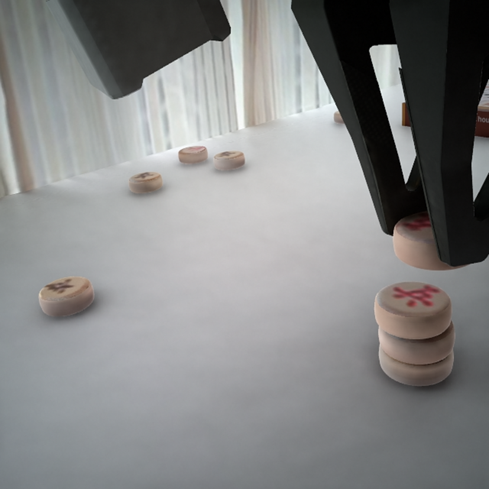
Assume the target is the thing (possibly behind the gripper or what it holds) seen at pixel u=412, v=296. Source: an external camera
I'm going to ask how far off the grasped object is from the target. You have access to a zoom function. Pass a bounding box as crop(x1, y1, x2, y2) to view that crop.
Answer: crop(269, 160, 489, 380)
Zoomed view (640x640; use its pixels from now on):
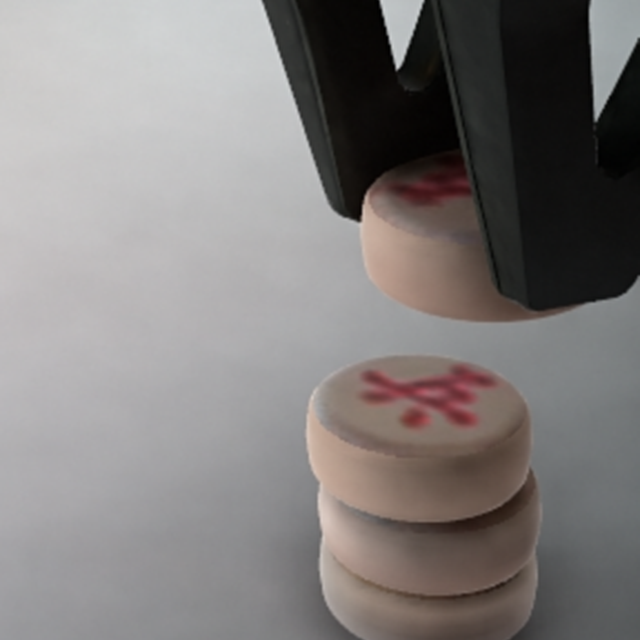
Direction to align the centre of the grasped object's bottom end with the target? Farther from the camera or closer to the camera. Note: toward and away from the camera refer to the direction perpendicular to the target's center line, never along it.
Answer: Farther
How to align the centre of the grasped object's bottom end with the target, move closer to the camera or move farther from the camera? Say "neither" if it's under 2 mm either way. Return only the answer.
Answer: Farther
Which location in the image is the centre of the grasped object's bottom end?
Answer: (488, 272)
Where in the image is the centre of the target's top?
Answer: (417, 399)
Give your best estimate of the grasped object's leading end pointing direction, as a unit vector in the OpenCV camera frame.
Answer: [0.13, 0.90, 0.41]
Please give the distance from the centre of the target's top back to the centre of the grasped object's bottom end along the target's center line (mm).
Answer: 22.9
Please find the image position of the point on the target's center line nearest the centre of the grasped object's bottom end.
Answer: (419, 229)
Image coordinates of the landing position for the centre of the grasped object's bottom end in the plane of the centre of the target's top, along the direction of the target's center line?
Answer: (483, 451)
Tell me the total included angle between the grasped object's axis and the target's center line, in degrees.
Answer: 1.1
